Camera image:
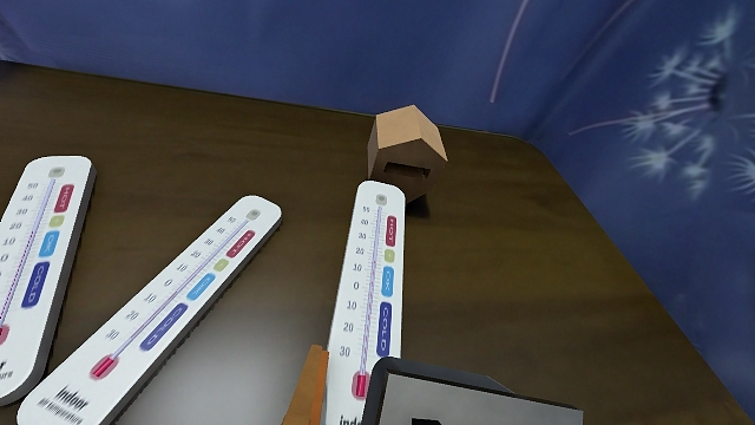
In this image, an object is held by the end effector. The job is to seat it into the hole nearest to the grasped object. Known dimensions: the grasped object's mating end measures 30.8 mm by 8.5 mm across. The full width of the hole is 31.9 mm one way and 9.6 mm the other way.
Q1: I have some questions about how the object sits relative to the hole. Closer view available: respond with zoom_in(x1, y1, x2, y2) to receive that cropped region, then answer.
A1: zoom_in(240, 110, 520, 390)
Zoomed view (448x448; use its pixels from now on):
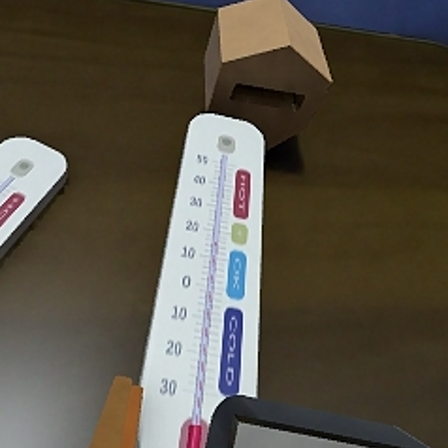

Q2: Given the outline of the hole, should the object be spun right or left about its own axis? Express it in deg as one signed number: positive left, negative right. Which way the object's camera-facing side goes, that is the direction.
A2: -1

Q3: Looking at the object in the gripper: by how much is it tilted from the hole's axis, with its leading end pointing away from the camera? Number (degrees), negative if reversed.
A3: +3

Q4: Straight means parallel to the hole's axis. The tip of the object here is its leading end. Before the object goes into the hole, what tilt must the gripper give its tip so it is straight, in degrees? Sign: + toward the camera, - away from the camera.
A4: +3°

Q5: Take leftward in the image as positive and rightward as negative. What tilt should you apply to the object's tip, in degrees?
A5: 7°

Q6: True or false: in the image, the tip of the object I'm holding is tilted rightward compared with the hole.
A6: True
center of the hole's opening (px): [267, 97]
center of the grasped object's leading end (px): [226, 124]
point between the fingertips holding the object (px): [197, 418]
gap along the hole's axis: 15.1 mm
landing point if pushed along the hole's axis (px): [224, 99]
